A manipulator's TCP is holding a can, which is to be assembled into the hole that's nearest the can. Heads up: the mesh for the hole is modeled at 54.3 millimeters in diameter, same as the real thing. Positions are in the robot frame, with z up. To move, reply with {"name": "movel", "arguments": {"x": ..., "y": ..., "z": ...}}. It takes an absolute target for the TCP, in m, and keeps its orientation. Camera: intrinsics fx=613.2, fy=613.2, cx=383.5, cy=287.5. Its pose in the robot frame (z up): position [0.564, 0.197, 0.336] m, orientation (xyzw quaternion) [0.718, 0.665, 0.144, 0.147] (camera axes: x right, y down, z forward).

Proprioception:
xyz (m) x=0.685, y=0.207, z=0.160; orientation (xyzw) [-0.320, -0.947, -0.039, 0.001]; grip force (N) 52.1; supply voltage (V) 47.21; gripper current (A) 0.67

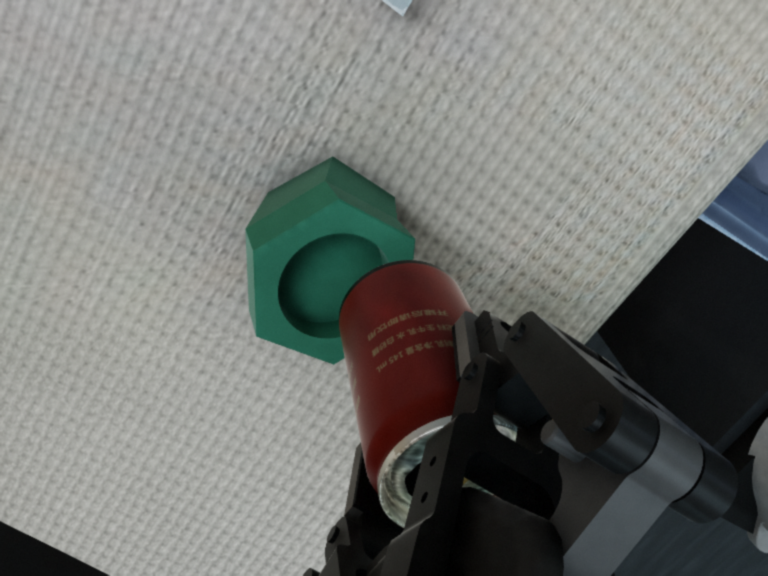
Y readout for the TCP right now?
0.207 m
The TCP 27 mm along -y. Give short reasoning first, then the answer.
Now at x=0.685, y=0.207, z=0.160
Move by x=0.000, y=-0.027, z=0.000
x: 0.685 + 0.000 = 0.685
y: 0.207 - 0.027 = 0.180
z: 0.160 + 0.000 = 0.160
Answer: {"name": "movel", "arguments": {"x": 0.685, "y": 0.180, "z": 0.160}}
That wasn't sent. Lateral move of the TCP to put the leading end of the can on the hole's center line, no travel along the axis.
{"name": "movel", "arguments": {"x": 0.689, "y": 0.190, "z": 0.165}}
